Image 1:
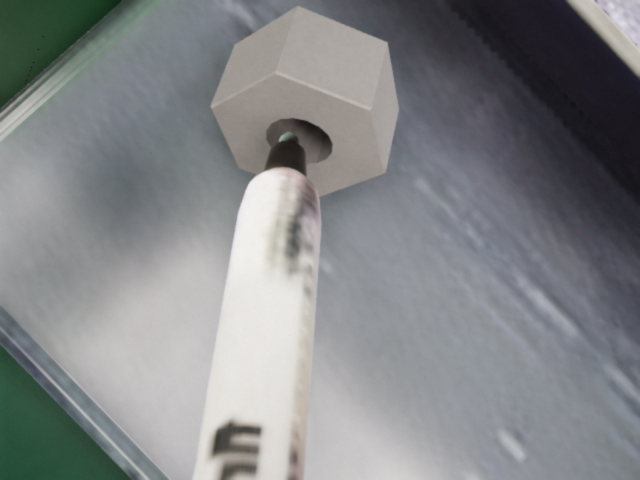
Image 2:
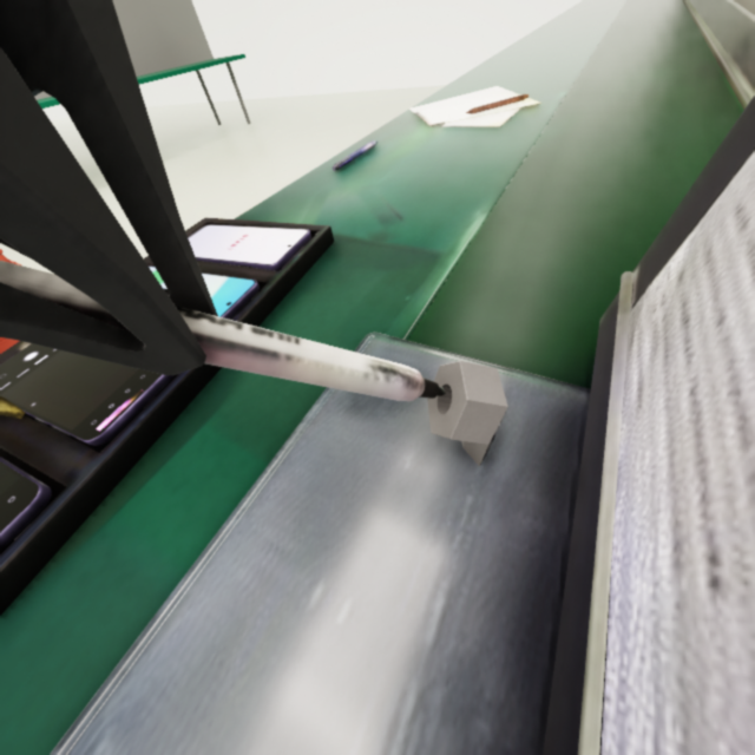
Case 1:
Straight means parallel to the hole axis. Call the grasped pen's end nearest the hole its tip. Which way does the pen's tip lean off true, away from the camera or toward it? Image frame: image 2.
Away

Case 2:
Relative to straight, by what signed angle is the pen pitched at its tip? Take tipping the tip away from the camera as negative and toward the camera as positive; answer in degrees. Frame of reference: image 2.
-13°

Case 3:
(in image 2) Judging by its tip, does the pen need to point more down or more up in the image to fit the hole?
up

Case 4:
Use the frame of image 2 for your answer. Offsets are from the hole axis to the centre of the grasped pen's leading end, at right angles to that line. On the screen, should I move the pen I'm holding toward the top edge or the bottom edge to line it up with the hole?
bottom

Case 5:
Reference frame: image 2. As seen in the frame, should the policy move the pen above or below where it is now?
Below
